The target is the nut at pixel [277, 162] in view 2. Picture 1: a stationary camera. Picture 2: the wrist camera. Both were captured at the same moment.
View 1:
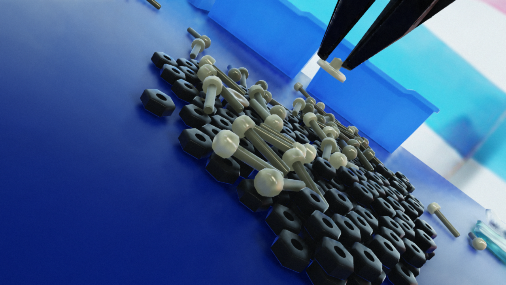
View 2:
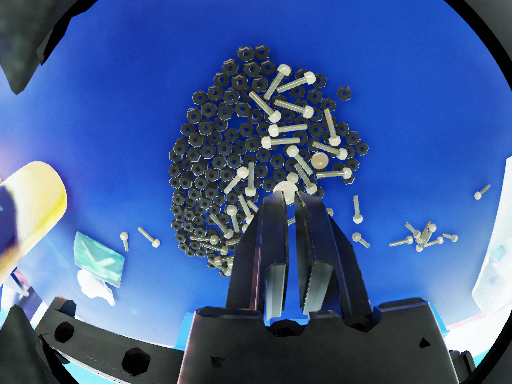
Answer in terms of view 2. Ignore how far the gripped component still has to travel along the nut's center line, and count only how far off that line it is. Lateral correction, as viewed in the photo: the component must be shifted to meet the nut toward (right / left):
Left
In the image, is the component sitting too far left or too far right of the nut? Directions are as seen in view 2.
Right
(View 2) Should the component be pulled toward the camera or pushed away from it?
pulled
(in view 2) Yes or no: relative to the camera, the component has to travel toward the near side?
Yes
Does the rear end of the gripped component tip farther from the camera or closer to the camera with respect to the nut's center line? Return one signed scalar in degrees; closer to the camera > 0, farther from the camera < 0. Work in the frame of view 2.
1
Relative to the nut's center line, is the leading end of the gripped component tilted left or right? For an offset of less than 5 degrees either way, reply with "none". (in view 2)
none
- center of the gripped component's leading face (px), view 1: (329, 72)
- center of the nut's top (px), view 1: (289, 139)
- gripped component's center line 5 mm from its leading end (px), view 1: (339, 60)
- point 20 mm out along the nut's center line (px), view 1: (324, 94)
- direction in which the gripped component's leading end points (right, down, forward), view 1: [-0.57, 0.75, 0.34]
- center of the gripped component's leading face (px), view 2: (285, 192)
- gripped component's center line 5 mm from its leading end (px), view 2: (286, 197)
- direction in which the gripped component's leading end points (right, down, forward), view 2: [0.05, -0.46, 0.89]
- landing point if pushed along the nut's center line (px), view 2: (282, 170)
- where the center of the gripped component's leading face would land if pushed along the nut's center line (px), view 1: (284, 131)
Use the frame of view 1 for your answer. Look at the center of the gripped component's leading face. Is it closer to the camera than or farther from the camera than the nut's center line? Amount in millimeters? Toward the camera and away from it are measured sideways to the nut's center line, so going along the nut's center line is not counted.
farther, 4 mm
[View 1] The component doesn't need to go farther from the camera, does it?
No, it doesn't.
